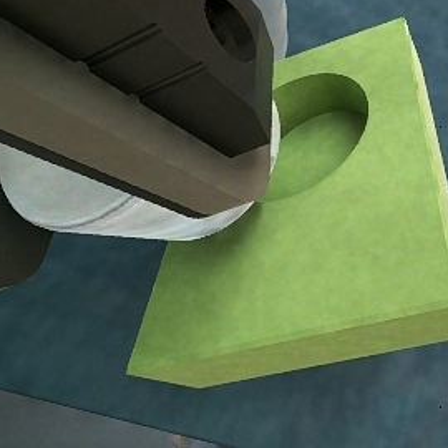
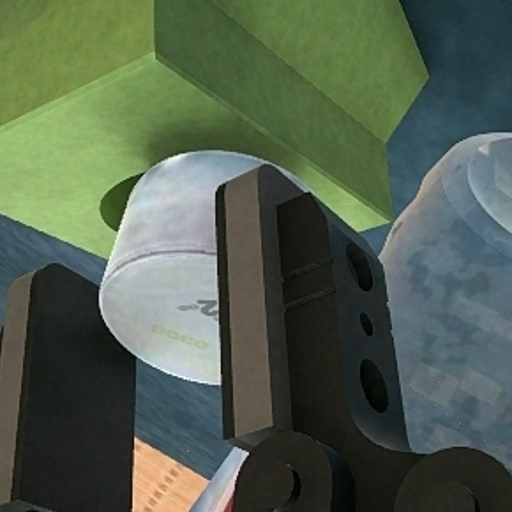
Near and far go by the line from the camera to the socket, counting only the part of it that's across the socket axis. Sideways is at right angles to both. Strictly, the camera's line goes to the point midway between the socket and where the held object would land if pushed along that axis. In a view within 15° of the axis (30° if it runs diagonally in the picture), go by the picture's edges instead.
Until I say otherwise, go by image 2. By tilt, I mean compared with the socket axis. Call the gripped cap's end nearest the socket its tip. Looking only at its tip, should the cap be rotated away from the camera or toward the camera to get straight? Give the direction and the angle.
Toward the camera, 18°
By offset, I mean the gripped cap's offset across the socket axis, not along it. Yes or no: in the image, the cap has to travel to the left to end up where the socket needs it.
Yes
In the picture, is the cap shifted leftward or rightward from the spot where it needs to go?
It's shifted rightward.
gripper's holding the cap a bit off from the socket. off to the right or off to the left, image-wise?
to the right
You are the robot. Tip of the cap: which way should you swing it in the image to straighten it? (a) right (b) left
b
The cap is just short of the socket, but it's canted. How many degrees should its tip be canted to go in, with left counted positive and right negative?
+12°
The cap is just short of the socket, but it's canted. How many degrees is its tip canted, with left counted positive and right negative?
-12°
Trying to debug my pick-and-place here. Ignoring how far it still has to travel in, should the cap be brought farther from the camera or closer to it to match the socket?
Farther
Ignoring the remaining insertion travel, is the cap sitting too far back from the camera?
No.
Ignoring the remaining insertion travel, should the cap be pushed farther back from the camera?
Yes.
